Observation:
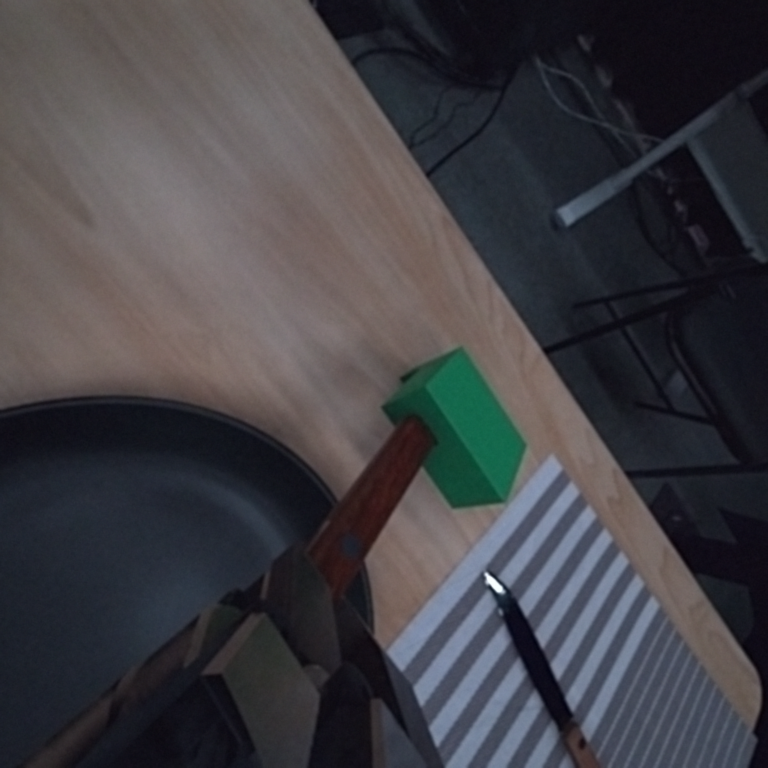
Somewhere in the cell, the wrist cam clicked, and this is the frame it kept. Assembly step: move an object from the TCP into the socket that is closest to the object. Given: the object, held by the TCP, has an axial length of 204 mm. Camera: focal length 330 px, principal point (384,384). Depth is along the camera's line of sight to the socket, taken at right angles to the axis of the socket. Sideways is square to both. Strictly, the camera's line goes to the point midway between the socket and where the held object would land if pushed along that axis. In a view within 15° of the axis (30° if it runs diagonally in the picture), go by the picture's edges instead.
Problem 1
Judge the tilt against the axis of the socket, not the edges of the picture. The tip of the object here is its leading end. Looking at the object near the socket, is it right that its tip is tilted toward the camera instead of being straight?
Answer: No

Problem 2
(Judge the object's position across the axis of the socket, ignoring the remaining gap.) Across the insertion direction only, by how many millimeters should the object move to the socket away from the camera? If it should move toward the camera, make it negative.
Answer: +1.9 mm

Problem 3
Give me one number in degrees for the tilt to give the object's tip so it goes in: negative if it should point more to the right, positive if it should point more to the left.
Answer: -2.9°

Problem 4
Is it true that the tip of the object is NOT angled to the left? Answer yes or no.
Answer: no
